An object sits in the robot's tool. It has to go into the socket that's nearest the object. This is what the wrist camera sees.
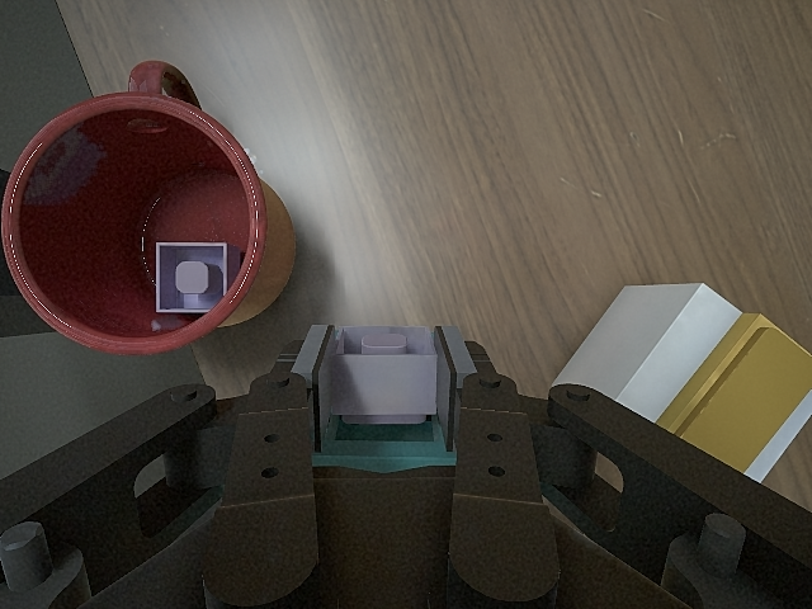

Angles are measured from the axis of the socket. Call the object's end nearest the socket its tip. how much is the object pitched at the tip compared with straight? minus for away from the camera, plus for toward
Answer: +5°
